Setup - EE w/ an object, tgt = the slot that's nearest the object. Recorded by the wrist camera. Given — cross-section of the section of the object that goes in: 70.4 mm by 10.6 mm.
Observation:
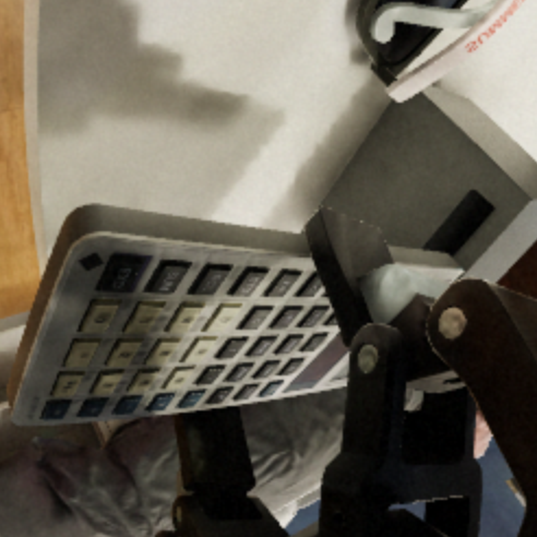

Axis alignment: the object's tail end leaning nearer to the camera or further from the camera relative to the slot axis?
nearer

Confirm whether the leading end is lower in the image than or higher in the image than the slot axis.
lower

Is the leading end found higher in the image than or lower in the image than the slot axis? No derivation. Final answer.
lower

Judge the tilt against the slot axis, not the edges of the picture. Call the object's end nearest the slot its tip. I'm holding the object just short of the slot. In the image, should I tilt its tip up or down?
Up
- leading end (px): (395, 323)
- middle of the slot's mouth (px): (430, 259)
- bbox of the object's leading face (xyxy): [340, 253, 460, 385]
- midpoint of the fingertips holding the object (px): (253, 296)
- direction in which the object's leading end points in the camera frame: [0.62, 0.13, 0.77]
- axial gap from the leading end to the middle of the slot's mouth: 29.8 mm
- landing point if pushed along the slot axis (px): (435, 309)
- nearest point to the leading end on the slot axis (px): (390, 267)
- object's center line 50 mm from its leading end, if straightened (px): (302, 354)
